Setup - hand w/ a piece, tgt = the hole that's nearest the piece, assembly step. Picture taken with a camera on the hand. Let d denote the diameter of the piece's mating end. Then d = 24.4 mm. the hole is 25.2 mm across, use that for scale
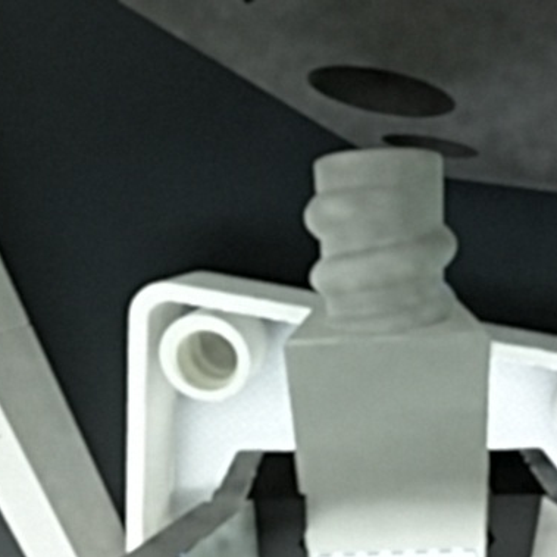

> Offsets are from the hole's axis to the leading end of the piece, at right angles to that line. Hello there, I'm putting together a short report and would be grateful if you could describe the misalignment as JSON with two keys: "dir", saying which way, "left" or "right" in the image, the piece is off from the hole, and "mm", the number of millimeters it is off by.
{"dir": "right", "mm": 0.9}
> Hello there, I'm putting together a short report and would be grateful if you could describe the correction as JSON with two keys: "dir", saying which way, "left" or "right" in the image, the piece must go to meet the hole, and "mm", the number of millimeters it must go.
{"dir": "left", "mm": 0.9}
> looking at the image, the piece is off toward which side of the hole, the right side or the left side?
the right side
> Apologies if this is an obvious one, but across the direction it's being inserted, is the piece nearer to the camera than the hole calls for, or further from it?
nearer
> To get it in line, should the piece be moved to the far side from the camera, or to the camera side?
To the far side from the camera, 7.8 mm.
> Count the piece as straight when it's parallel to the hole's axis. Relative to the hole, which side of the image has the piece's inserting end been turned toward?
Left
